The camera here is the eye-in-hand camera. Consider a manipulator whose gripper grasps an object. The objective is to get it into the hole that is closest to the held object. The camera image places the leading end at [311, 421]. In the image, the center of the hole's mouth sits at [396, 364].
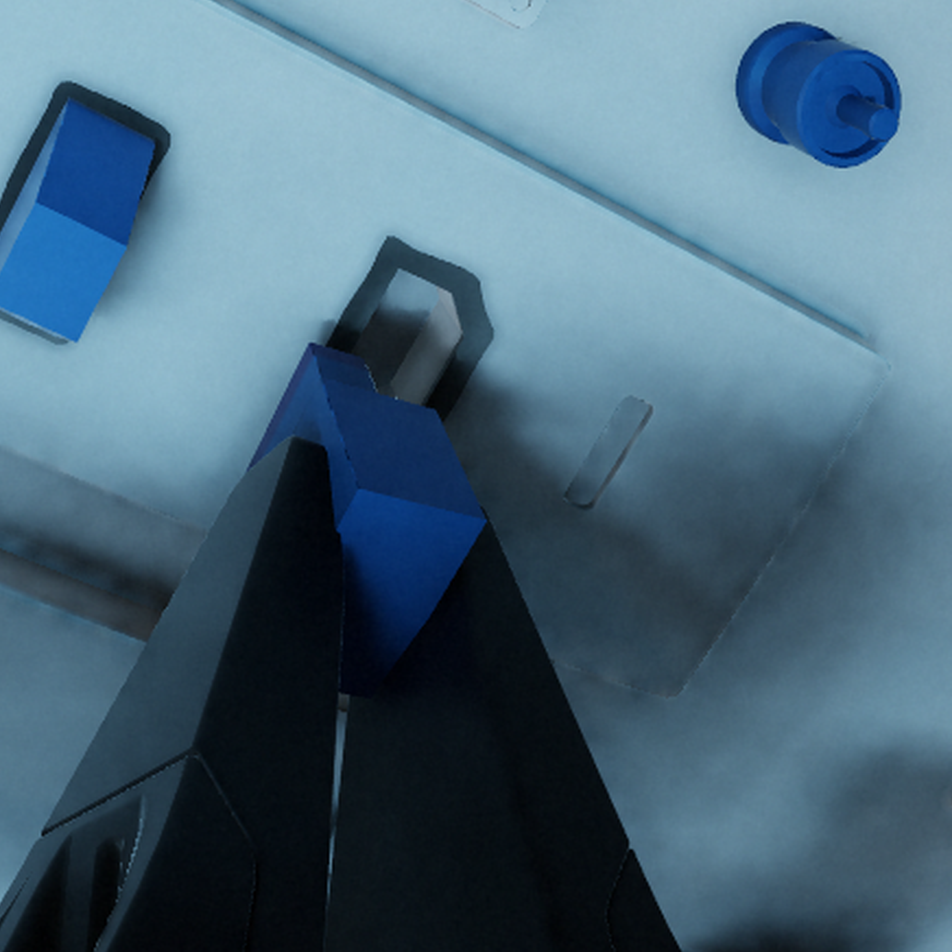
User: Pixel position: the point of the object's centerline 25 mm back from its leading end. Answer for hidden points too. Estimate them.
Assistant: [364, 588]

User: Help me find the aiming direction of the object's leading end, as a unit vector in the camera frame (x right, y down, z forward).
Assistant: [-0.26, -0.43, 0.86]

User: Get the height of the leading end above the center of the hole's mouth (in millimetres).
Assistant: 6.9 mm

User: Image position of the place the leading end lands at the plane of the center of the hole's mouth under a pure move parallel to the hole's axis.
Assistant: [301, 393]

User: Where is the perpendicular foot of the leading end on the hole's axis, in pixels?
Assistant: [410, 391]

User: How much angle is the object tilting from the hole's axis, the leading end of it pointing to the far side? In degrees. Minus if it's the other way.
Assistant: -9

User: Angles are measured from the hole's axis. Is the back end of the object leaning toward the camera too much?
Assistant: No

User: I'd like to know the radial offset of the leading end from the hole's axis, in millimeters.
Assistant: 10.2 mm
